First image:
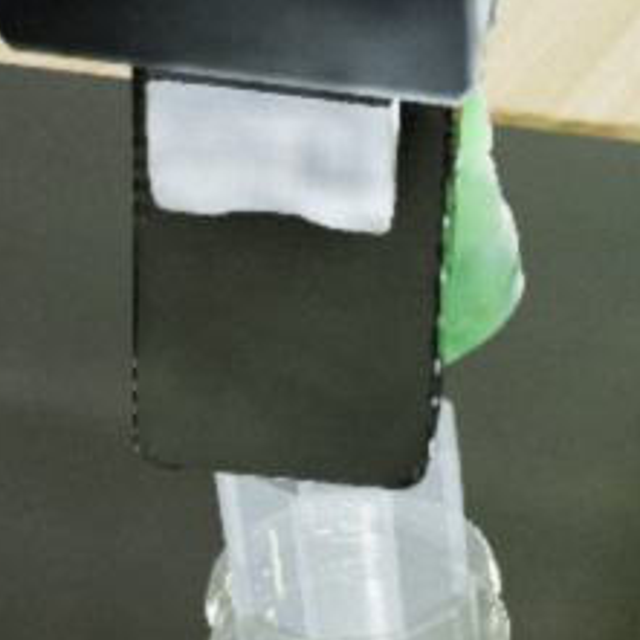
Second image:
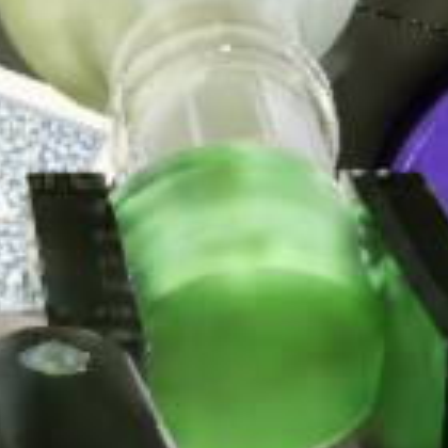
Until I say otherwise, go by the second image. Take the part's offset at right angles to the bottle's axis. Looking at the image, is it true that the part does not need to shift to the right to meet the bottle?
No

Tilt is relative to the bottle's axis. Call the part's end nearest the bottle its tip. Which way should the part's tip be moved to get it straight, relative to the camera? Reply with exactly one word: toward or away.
away

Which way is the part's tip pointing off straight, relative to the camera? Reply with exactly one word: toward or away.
toward

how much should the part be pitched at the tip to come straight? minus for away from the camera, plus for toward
-8°

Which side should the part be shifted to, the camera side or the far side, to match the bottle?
The far side, 4 mm.
